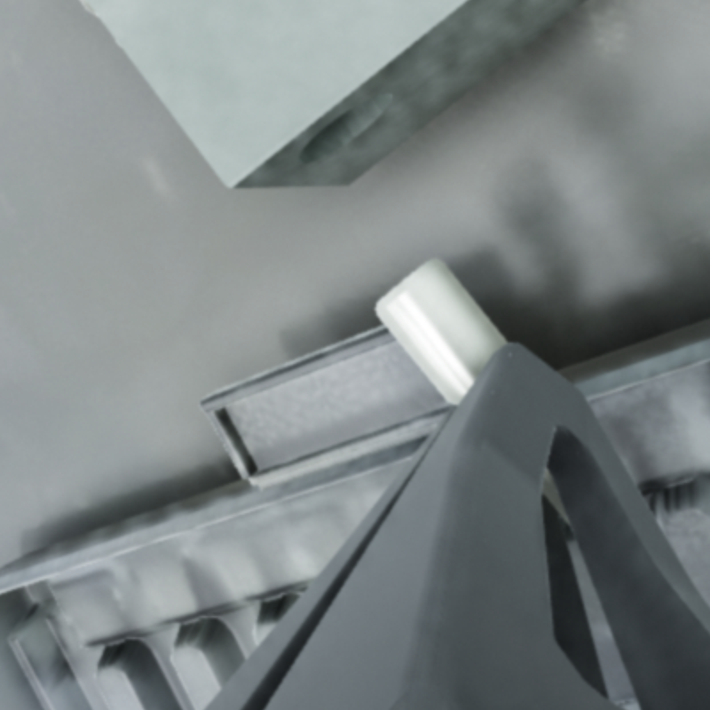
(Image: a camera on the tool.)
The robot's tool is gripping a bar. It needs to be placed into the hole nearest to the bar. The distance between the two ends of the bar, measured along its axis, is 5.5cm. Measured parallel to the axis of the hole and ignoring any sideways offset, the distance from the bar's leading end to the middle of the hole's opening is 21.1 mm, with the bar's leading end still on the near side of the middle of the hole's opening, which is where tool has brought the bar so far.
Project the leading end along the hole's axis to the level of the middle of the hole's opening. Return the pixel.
[309, 154]
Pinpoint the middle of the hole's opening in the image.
[345, 129]
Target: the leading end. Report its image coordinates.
[403, 281]
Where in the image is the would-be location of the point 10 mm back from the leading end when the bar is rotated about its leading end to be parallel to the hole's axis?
[448, 340]
